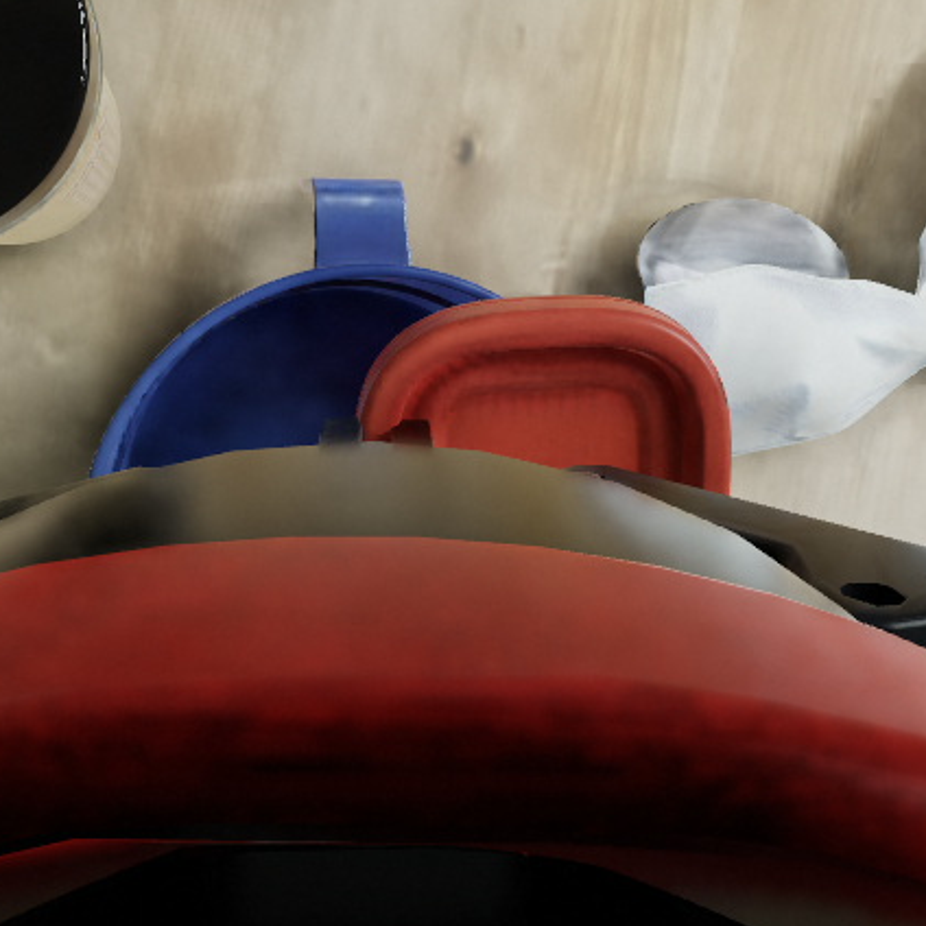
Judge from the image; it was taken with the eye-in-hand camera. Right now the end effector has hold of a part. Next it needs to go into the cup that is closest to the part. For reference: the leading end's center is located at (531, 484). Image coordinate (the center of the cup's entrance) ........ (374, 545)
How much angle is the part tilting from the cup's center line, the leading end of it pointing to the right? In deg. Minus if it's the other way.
11
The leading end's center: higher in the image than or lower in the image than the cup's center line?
Higher
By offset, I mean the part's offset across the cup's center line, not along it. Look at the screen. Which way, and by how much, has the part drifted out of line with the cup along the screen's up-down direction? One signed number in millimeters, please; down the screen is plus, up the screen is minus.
-12.9 mm
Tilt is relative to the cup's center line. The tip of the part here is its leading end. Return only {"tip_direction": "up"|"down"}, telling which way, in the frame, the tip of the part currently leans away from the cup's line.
{"tip_direction": "up"}
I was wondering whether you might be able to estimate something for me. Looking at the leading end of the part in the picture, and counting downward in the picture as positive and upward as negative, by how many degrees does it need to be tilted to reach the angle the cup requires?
+8°
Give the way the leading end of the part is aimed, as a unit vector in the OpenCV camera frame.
[-0.07, -0.30, 0.95]
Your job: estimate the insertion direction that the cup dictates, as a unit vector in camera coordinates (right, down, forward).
[-0.27, -0.15, 0.95]
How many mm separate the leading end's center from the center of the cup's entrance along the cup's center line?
11.5 mm
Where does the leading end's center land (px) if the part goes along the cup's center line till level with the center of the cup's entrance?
(511, 471)
